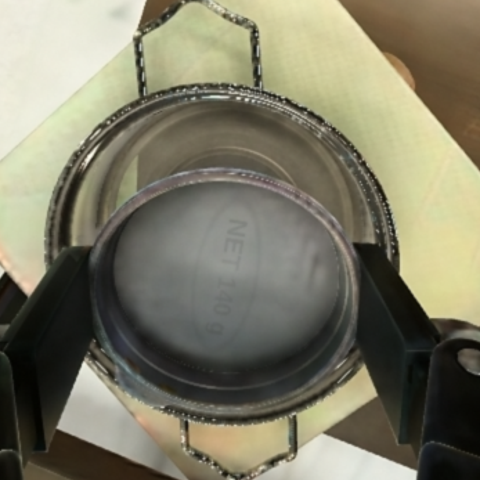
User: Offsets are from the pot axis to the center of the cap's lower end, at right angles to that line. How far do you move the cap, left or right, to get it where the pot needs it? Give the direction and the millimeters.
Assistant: 4.1 mm left
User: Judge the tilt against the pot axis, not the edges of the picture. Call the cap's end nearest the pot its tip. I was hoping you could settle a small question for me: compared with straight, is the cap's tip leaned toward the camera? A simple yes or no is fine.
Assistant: Yes
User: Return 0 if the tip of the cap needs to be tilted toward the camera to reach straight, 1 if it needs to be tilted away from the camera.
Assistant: 1
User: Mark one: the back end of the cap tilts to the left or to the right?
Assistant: right
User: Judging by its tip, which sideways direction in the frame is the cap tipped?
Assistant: Left
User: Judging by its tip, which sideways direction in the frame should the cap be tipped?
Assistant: Right
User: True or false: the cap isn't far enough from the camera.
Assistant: True
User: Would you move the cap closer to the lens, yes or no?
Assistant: No
